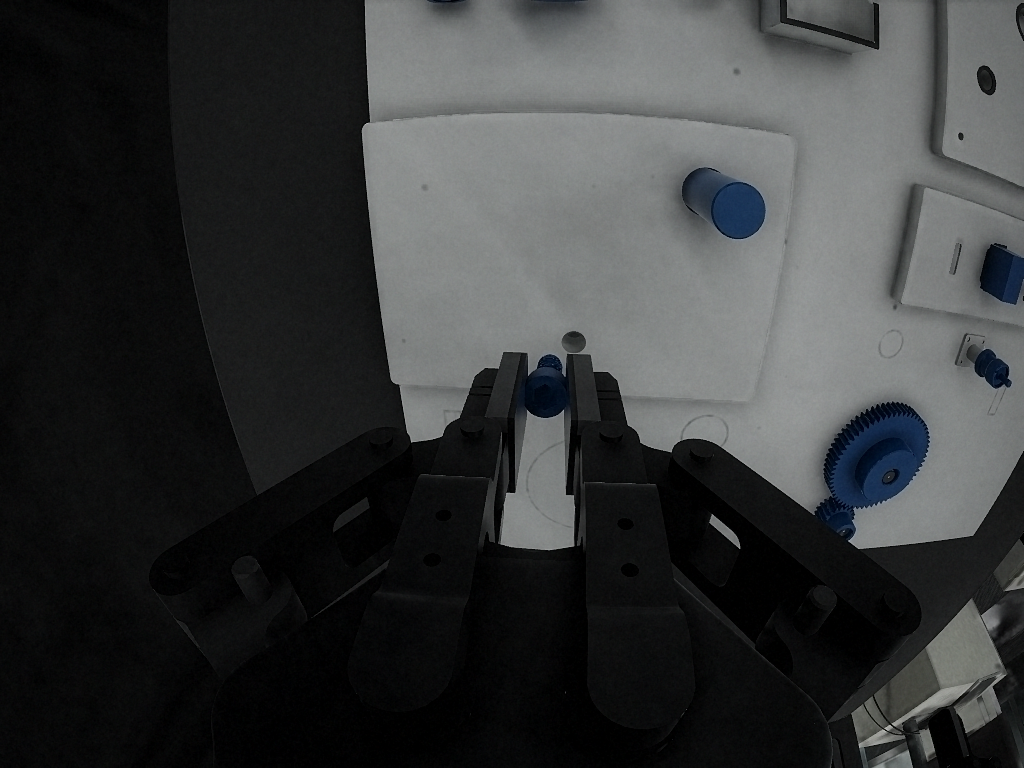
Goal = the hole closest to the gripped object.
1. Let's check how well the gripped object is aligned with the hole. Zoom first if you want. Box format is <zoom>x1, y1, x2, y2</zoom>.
<zoom>480, 290, 660, 470</zoom>
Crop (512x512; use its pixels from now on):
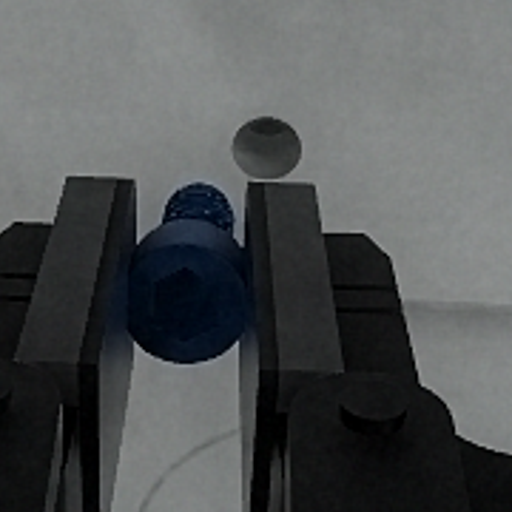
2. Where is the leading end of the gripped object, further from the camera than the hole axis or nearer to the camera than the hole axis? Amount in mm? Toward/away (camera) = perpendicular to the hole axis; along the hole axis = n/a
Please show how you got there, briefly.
Leading end at (199, 216), hole at (266, 149)
Gap along the axis ≈ 24.4 mm
Pushed straight in, it lands at (210, 129)
Its miss has a component of 15.7 px nearer to the camera
Scale that way ≈ 6.89 px/mm
Offset = 15.7 / 6.89 = 2.3 mm
=> 2.3 mm nearer
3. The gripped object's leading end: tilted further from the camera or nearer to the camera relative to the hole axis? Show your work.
Leading end at (199, 216)
20 mm back along its center line: (189, 276)
If it were straight, that would be at (187, 308)
The difference has a component of 30.3 px nearer to the camera
At about 8.33 px/mm, that's 30.3 / 8.33 = 3.6 mm
Its rear end leans asin(3.6 / 20) = 10° that way, so its leading end points further from the camera
=> Further
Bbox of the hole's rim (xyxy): [233, 118, 300, 180]
